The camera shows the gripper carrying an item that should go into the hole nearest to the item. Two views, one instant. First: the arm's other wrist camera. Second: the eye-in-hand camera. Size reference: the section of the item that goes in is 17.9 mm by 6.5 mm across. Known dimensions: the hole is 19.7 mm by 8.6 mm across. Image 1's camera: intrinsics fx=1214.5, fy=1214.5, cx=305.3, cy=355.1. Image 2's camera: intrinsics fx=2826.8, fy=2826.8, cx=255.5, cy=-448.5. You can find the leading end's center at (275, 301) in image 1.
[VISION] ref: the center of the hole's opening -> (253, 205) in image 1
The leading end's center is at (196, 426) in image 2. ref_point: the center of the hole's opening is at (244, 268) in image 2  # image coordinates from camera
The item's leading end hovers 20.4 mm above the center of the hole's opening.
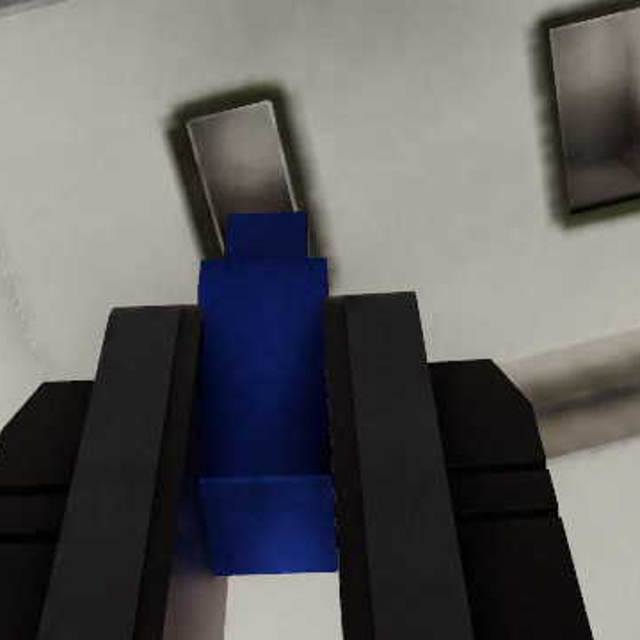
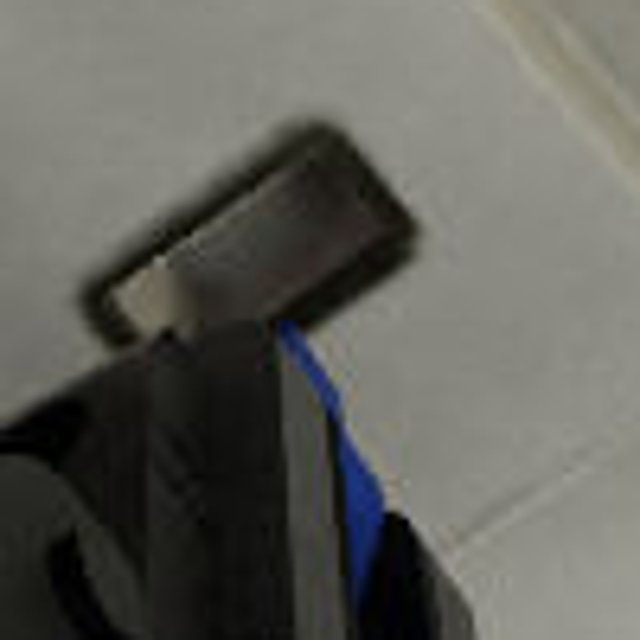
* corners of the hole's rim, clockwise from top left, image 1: (186, 123), (274, 101), (315, 280), (234, 300)
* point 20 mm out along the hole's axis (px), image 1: (277, 300)
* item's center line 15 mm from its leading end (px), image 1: (272, 419)
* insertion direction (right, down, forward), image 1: [-0.14, -0.51, 0.85]
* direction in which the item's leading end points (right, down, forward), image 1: [-0.01, -0.62, 0.79]
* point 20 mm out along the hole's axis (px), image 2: (197, 420)
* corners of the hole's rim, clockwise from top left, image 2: (99, 296), (314, 146), (392, 240), (177, 387)
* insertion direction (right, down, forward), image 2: [0.15, -0.23, 0.96]
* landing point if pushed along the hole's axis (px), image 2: (245, 271)
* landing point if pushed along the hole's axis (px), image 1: (251, 204)
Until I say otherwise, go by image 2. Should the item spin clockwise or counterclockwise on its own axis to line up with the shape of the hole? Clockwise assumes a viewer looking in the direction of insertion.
counterclockwise
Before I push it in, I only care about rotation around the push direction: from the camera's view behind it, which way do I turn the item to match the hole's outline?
Counterclockwise
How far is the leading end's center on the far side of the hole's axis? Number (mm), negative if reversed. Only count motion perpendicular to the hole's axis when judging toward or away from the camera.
+0.2
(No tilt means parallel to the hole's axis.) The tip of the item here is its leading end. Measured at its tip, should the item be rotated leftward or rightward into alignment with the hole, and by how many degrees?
Rightward, 11°
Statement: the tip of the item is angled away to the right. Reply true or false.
false
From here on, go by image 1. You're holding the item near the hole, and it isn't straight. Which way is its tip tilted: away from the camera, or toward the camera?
toward
